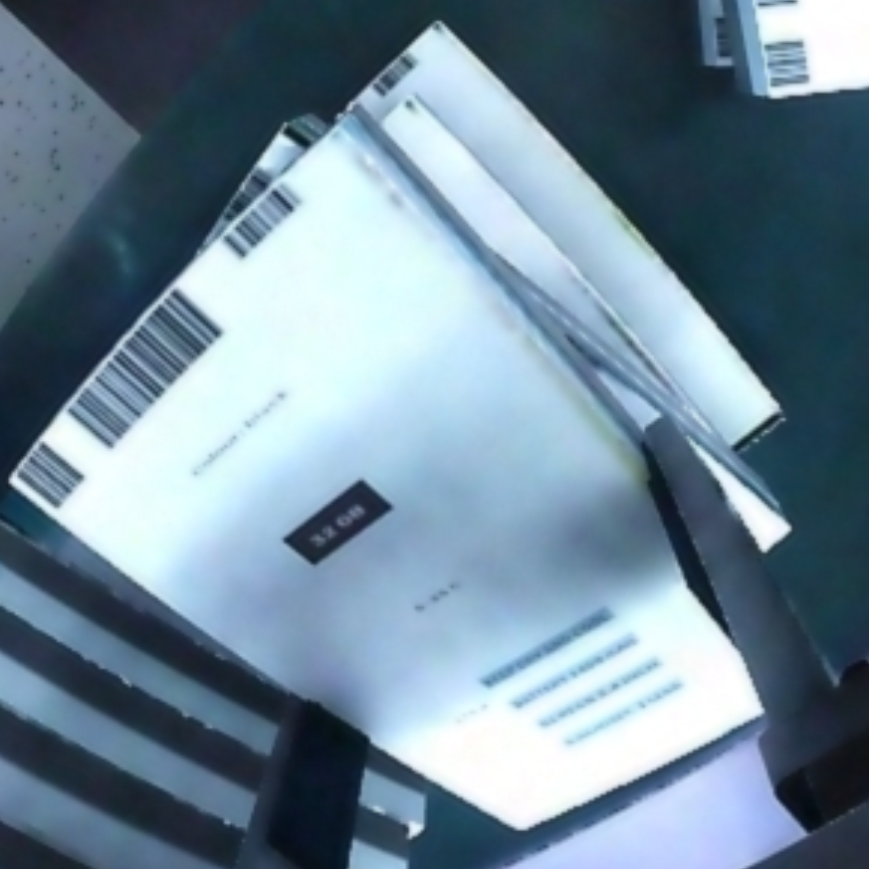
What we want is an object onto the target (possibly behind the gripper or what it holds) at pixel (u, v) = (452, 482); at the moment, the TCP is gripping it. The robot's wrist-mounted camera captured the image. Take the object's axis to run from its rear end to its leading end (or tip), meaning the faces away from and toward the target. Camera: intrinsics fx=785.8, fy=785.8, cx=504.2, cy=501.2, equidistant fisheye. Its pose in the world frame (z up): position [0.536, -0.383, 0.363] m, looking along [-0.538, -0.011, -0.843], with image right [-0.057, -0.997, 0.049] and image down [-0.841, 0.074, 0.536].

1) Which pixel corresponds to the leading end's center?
(455, 526)

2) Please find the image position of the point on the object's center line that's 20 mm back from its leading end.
(457, 590)

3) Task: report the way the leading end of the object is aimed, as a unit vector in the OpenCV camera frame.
[-0.06, -0.59, 0.80]

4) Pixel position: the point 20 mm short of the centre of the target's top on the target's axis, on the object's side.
(451, 531)

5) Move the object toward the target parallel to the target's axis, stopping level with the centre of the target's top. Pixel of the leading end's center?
(455, 482)

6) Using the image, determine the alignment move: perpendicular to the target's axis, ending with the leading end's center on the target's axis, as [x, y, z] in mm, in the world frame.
[0.0, 0.9, 0.0]

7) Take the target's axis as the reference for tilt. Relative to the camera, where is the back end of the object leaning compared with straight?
Away from the camera

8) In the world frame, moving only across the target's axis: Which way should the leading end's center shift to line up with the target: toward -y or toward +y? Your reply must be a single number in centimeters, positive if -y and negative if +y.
-0.1

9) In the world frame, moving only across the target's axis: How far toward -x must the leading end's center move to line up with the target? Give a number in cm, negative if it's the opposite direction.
0.0

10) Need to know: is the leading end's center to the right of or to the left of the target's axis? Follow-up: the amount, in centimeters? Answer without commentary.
right, 0.1 cm

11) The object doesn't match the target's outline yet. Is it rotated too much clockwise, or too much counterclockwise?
It's rotated too much clockwise.

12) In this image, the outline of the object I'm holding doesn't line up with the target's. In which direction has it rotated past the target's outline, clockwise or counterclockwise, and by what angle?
Clockwise, 11.2°.
